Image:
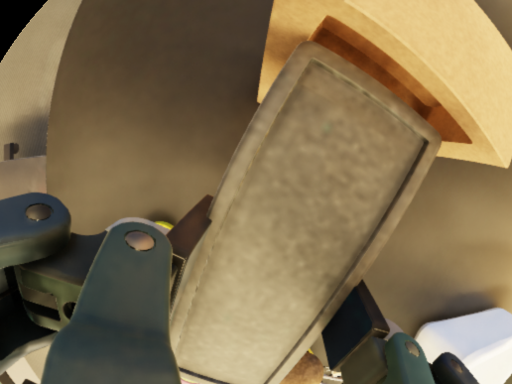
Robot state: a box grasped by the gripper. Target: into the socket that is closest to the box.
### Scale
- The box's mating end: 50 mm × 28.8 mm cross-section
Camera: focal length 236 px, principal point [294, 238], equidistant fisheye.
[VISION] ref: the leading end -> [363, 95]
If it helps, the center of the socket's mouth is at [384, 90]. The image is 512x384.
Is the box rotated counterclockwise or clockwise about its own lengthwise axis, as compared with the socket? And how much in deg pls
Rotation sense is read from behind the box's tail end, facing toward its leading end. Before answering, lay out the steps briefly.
Across its leading end, its midline runs from [295, 54] to [418, 137]
Matched to the socket, that would run from [296, 53] to [416, 137]
So it's rolled about 3° counterclockwise
Final answer: counterclockwise, 3 degrees

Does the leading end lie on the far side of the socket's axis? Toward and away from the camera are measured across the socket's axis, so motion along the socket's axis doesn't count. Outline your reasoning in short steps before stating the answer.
Leading end at [363, 95], socket at [384, 90]
Gap along the axis ≈ 0.5 mm
Pushed straight in, it lands at [364, 93]
Its miss has a component of 12.9 px to the far side
Scale that way ≈ 1.4 px/mm
Offset = 12.9 / 1.4 = 9.2 mm
Final answer: yes

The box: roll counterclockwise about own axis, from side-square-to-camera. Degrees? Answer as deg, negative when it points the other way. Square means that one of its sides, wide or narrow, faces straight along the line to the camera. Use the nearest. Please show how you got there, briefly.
Across its leading end, its midline runs from [295, 54] to [418, 137]
Square to the camera, that would run from [295, 62] to [427, 135]
So it's rolled about 14° clockwise
Final answer: -14

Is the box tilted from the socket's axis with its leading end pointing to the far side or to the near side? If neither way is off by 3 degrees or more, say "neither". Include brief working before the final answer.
Leading end at [363, 95]
50 mm back along its center line: [288, 231]
If it were straight, that would be at [287, 230]
The difference has a component of 0.0 px to the far side
At about 0.72 px/mm, that's 0.0 / 0.72 = 0.0 mm
Its tail end leans asin(0.0 / 50) = 0° that way
Final answer: neither

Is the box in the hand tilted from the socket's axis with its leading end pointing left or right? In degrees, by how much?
left, 1 degree

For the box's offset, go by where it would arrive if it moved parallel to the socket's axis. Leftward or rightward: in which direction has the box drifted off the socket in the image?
Leftward

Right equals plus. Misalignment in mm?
-4.6 mm
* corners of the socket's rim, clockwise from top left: [323, 11], [474, 144], [413, 140], [296, 57]
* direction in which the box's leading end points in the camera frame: [0.47, -0.85, -0.24]
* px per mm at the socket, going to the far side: 1.6
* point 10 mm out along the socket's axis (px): [369, 117]
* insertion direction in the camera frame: [0.48, -0.85, -0.24]
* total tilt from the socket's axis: 1 degree
